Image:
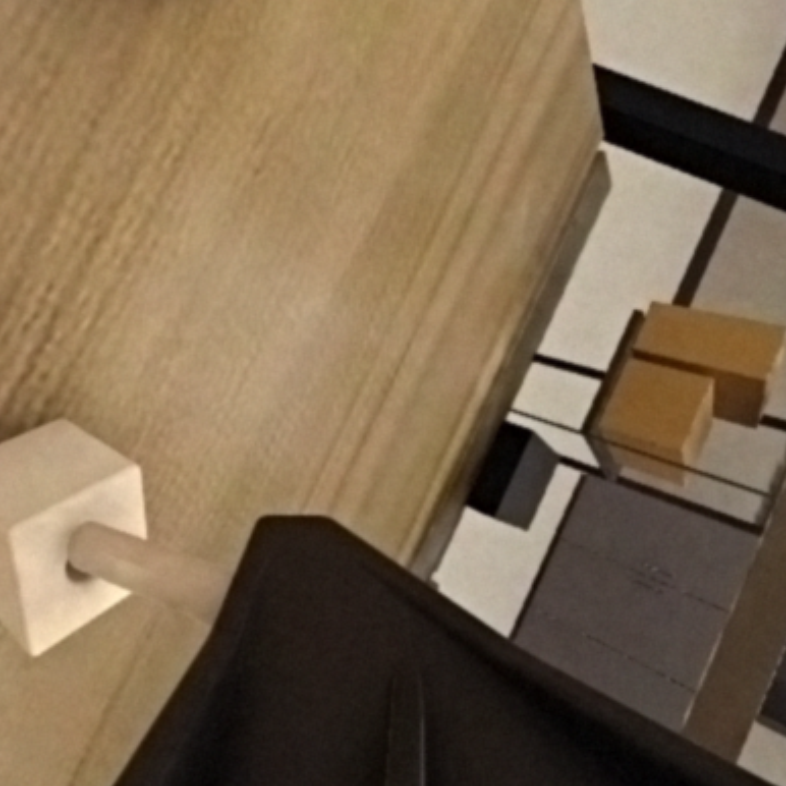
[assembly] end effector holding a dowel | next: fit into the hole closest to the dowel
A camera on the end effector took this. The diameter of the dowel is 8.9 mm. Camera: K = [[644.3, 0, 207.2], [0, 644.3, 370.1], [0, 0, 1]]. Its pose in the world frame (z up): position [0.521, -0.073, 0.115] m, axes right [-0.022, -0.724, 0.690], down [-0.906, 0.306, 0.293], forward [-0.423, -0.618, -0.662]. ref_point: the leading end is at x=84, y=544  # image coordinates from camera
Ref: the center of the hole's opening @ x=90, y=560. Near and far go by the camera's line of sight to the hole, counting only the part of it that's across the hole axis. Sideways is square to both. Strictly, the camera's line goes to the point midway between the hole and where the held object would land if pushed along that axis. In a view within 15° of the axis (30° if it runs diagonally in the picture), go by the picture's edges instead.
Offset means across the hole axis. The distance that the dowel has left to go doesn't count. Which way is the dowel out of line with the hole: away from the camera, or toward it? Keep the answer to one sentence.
It is out of line toward the camera.

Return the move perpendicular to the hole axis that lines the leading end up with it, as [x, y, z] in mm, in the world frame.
[-5.7, -1.5, 0.0]

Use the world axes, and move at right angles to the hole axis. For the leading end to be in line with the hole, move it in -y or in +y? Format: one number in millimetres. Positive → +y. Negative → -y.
-1.5

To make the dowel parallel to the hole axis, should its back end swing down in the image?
Yes

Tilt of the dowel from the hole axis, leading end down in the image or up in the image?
Down

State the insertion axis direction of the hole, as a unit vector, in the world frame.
[0.00, 0.00, -1.00]
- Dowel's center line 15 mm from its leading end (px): x=144, y=567
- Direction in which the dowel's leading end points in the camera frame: [-0.79, -0.10, 0.60]
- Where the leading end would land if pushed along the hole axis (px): x=80, y=540
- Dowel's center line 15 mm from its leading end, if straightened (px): x=134, y=586
